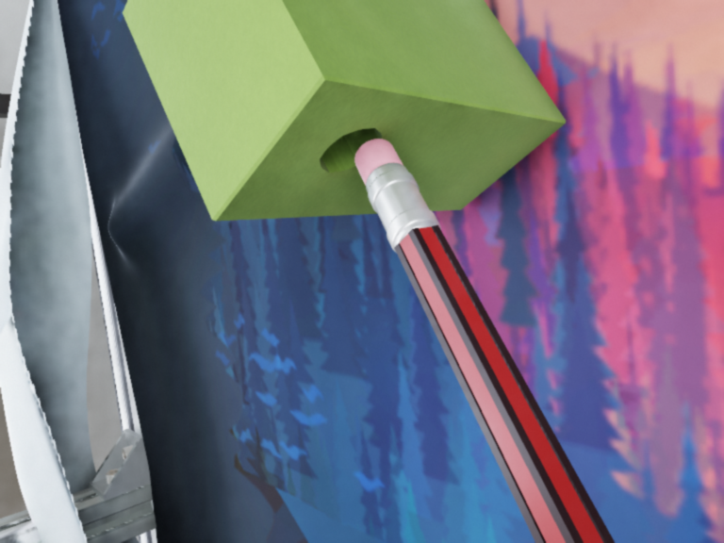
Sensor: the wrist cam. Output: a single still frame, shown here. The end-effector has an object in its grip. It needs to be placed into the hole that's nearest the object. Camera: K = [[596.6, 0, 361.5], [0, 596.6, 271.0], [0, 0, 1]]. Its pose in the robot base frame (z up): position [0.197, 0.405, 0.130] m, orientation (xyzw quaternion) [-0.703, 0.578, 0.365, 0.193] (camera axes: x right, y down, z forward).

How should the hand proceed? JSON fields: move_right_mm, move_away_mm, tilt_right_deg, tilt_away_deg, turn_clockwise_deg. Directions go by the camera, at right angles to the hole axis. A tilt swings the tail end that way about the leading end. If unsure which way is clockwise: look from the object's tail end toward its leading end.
{"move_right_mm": -3.1, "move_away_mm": -2.7, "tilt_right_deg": 1, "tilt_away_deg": 20, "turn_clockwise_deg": 0}

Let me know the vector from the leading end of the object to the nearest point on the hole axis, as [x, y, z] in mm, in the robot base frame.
[-0.4, 0.4, 4.0]

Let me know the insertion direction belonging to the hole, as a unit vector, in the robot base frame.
[0.70, 0.71, 0.00]

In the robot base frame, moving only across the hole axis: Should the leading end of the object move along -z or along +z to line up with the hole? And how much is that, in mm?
4.0 mm +z

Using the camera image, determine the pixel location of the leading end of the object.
(372, 153)

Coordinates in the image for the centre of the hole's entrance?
(351, 151)

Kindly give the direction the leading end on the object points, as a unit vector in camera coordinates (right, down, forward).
[-0.31, -0.74, 0.59]

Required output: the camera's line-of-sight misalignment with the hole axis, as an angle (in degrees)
63

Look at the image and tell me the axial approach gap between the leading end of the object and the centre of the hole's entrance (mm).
1.0

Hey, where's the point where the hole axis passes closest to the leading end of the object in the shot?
(353, 155)

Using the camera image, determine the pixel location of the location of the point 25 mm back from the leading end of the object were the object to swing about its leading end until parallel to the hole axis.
(440, 276)

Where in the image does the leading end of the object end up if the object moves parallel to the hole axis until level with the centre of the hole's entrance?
(370, 148)
